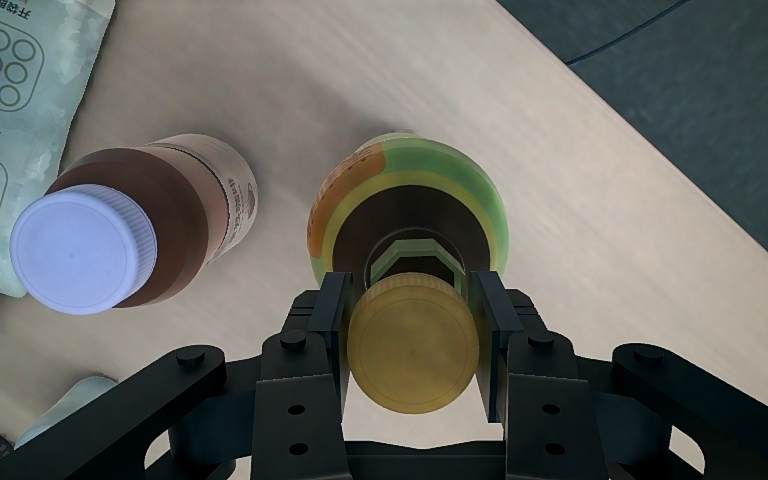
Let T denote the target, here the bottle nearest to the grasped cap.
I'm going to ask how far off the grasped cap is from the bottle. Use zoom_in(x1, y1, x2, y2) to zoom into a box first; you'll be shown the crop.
zoom_in(310, 220, 550, 460)
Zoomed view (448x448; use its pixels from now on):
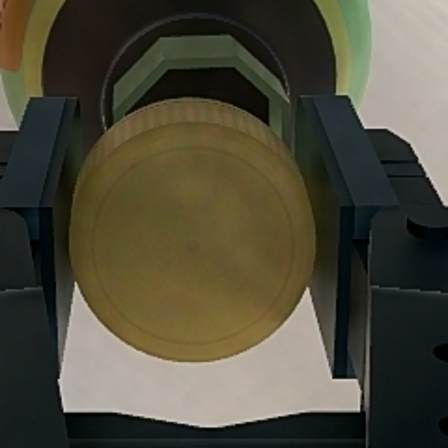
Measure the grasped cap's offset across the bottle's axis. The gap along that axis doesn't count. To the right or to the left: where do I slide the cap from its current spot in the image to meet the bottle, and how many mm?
To the right, 3.4 mm
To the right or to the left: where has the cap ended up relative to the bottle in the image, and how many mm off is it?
To the left, 3.4 mm
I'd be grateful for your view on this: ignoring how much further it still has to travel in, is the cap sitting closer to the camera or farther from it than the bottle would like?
farther
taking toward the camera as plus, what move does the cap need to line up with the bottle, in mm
+7.6 mm
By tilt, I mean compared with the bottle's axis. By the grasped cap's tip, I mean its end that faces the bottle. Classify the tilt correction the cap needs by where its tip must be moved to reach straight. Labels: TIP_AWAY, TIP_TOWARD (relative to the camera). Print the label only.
TIP_TOWARD
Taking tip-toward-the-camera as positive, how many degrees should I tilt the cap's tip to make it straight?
8 degrees
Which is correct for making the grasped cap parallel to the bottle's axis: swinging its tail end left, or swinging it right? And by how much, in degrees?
0°
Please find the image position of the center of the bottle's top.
(202, 142)
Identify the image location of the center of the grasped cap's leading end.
(189, 211)
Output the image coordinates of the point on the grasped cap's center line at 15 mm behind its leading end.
(193, 243)
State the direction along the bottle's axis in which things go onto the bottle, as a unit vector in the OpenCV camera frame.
[-0.01, -0.23, 0.97]
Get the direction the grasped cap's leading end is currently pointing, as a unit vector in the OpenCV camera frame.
[0.02, -0.10, 0.99]
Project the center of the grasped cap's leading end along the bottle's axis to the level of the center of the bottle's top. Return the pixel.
(187, 198)
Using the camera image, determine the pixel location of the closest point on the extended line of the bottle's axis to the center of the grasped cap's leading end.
(205, 155)
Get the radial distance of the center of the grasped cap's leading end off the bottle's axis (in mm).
8.4 mm
